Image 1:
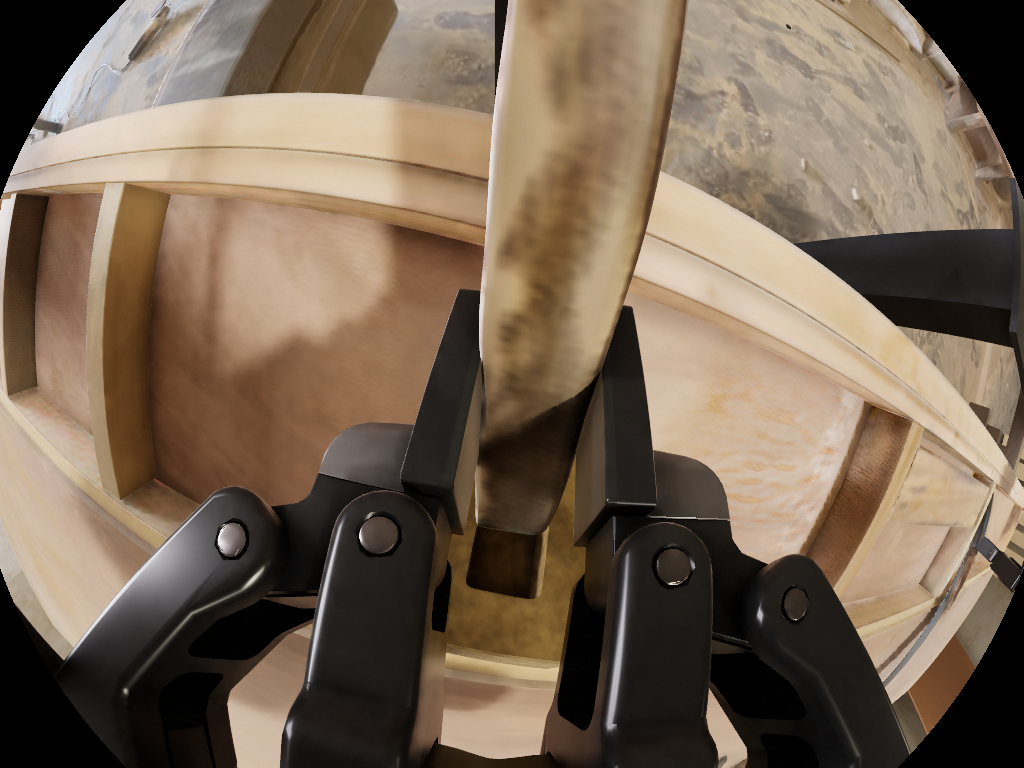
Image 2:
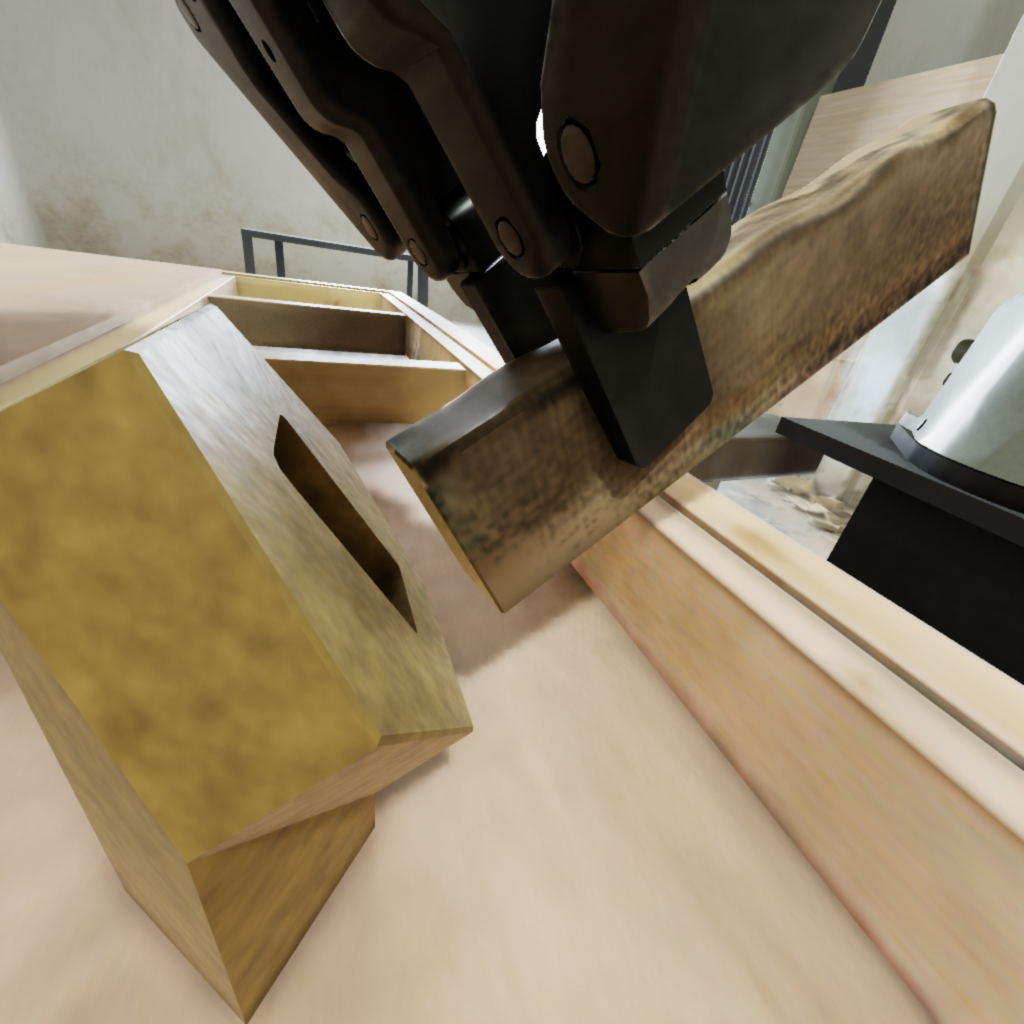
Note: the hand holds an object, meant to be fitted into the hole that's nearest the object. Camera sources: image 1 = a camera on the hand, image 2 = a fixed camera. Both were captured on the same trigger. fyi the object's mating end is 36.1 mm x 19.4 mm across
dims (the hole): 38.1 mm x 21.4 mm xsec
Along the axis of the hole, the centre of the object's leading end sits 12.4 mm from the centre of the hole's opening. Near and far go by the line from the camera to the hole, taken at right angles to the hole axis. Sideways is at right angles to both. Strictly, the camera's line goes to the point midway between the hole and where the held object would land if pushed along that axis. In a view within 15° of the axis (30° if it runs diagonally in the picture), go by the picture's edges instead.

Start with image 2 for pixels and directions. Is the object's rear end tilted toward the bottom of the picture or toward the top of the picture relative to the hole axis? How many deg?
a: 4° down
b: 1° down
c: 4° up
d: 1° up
c

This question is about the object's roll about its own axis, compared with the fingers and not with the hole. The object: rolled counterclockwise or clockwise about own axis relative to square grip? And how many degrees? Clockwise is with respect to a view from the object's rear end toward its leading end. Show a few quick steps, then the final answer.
Across its leading end, its midline runs from [396, 454] to [482, 591]
Square in the fingers, that would run from [397, 455] to [480, 589]
So it's rolled about 3° clockwise
Answer: clockwise, 3°

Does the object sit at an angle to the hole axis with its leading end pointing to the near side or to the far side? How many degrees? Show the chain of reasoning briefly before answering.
If it were straight, the object would be seen about 87° from end-on
It's seen about 95° from end-on
Its rear end leans 95 - 87 = 8° to the far side, so its leading end points to the near side
Answer: near side, 8°

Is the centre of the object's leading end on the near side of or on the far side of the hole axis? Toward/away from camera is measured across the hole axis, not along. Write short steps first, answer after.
Image 2: leading end at [444, 531], hole at [351, 526]
Image 1: leading end at [520, 475], hole at [512, 532]
Let g be the gap along the axis, d the offset away from image 2's camera, and s the offset downward in image 2
s ≈ 8.9 mm
In image 2 it looks 13.9 mm out along the axis: 0.98 g + 0.21 d - 0.01 s = 13.9
In image 1 it looks -7.2 mm across the axis (right is positive): -0.99 d + 0.14 s = -7.2
Solving: g = 12.4 mm, d = 8.5 mm
Answer: far side

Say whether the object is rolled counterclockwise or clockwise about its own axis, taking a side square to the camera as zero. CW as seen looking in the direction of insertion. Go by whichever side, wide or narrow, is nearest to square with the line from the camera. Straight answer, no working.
counterclockwise

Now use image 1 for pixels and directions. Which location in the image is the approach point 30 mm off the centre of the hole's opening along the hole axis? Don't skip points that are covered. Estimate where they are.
[546, 481]

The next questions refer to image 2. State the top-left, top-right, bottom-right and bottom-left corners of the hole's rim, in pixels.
[280, 411], [399, 566], [418, 635], [271, 460]

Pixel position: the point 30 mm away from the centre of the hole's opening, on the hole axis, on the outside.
[505, 439]

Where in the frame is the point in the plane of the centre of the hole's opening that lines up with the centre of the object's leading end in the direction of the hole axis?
[386, 564]

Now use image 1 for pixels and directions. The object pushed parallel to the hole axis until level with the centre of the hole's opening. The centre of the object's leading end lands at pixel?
[509, 496]
